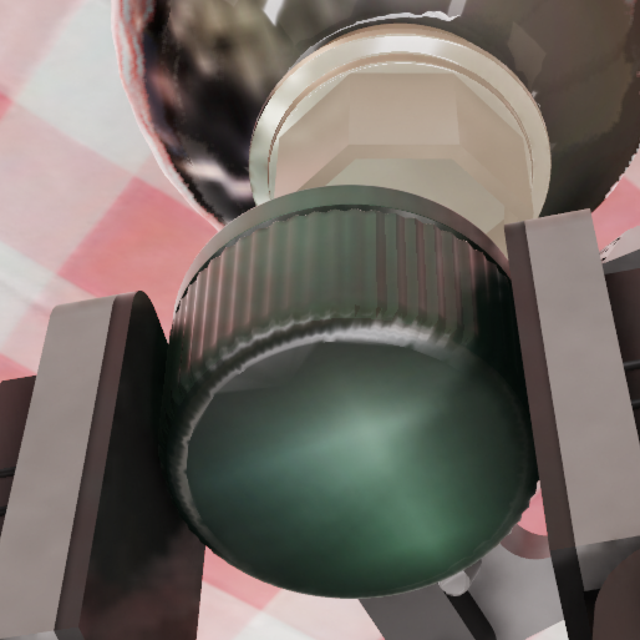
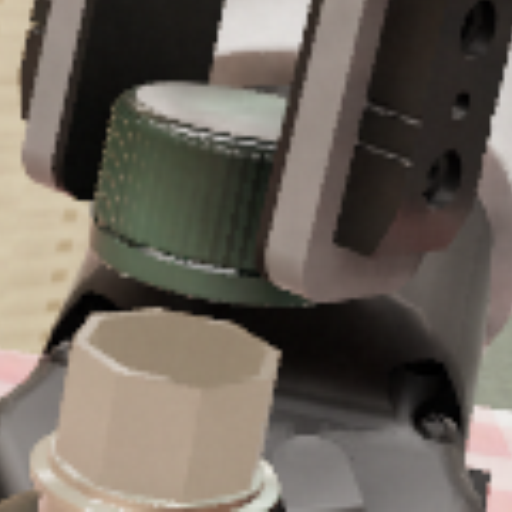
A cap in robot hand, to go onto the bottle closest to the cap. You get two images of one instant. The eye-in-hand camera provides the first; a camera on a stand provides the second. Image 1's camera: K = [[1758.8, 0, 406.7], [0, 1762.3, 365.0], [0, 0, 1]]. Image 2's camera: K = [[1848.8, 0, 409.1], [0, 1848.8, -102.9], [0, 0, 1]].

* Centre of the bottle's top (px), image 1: [402, 257]
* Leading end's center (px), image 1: [351, 334]
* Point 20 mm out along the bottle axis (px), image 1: [406, 392]
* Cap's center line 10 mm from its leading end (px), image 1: [351, 410]
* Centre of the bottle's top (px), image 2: [178, 346]
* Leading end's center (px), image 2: [218, 262]
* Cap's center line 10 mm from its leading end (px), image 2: [235, 176]
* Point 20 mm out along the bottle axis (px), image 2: [206, 178]
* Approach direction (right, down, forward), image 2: [-0.18, 0.98, 0.10]
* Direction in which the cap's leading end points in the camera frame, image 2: [-0.19, 0.98, 0.07]
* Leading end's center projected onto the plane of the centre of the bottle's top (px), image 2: [201, 360]
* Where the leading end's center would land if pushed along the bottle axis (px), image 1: [352, 259]
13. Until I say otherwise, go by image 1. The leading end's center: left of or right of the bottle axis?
Left
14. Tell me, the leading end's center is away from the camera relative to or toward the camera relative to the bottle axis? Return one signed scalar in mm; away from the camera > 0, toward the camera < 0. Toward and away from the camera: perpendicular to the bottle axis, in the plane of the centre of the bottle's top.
0
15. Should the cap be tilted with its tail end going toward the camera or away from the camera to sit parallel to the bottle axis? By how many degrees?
2° toward
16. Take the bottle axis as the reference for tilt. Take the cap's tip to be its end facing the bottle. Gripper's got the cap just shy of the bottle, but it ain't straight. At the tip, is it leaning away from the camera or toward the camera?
Toward
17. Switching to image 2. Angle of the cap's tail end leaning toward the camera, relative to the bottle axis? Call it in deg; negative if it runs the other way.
-1
